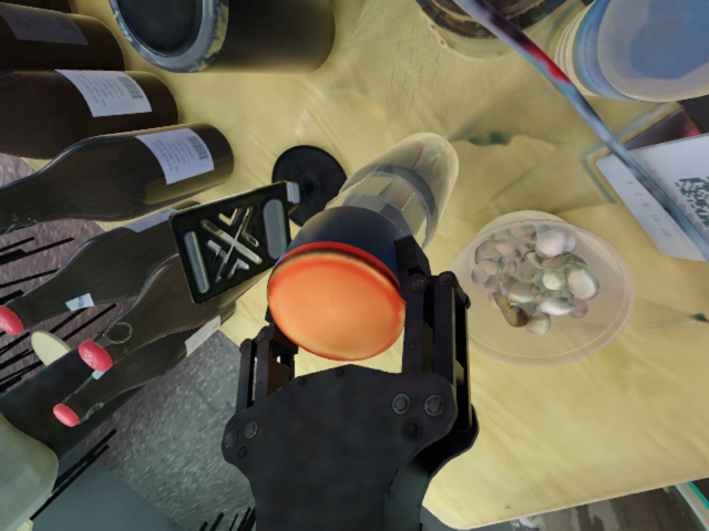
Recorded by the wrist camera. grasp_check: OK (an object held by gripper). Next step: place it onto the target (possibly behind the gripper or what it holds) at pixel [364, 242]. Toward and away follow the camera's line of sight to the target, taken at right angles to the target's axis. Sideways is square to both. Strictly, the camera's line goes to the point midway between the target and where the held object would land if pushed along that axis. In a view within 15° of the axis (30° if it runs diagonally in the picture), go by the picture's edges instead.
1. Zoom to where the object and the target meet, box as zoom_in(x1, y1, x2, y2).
zoom_in(280, 170, 460, 350)
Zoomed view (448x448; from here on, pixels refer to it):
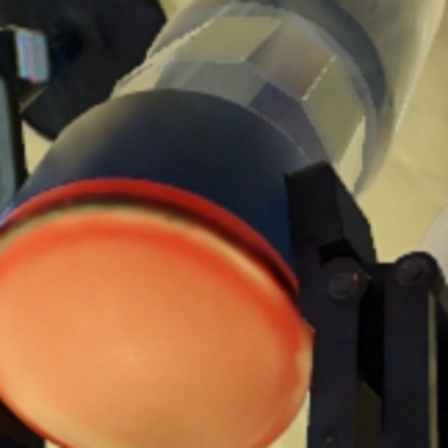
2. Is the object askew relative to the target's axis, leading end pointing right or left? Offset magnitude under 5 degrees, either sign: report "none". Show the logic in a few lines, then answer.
Leading end at (181, 230)
30 mm back along its center line: (146, 315)
If it were straight, that would be at (124, 305)
The difference has a component of 24.1 px right
At about 5.62 px/mm, that's 24.1 / 5.62 = 4.3 mm
Its back end leans asin(4.3 / 30) = 8° that way, so its leading end points left
So: Left
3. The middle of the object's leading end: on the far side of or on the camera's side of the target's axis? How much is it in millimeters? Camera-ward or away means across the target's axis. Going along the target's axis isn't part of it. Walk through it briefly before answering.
Leading end at (181, 230), target at (209, 181)
Gap along the axis ≈ 11.3 mm
Pushed straight on, it lands at (199, 207)
Its miss has a component of 26.9 px away from the camera
Scale that way ≈ 3.96 px/mm
Offset = 26.9 / 3.96 = 6.8 mm
So: Far side, 6.8 mm
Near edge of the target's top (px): (286, 82)
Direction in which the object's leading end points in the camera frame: [0.20, -0.51, 0.84]
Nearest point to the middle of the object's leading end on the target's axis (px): (192, 203)
